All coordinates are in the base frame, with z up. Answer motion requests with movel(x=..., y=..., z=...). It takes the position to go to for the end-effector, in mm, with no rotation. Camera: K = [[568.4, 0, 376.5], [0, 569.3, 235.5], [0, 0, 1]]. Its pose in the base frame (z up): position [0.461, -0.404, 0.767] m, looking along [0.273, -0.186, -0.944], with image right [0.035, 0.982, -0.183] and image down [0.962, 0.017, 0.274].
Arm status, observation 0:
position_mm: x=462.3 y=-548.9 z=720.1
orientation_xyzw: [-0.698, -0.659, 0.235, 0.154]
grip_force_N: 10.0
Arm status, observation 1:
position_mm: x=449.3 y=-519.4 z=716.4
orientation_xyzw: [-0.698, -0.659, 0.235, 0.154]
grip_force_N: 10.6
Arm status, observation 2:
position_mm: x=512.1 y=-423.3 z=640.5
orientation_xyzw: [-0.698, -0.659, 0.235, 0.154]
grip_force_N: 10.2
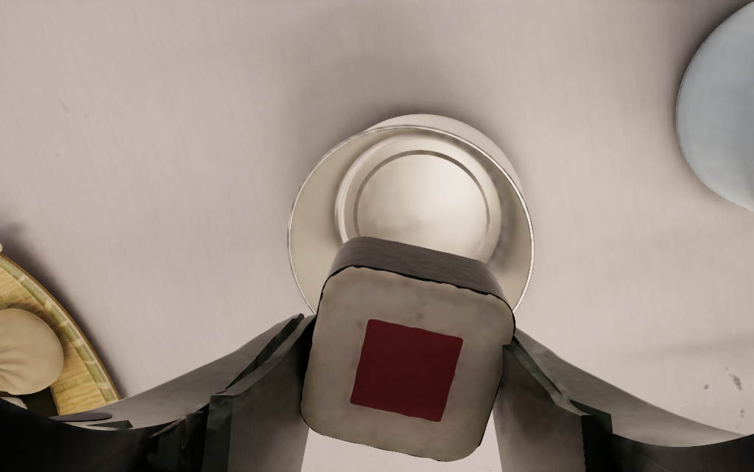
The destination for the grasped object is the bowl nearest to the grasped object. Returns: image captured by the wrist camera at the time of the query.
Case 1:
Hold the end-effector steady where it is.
movel(x=512.1, y=-423.3, z=640.5)

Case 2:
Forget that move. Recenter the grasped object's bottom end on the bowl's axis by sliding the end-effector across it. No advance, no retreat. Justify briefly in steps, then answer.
Now at x=512.1 y=-423.3 z=640.5
Move by x=16.4 y=-15.3 z=0.0
x: 512.1 + 16.4 = 528.5
y: -423.3 - 15.3 = -438.6
z: 640.5 + 0.0 = 640.5
So: movel(x=528.5, y=-438.6, z=640.5)
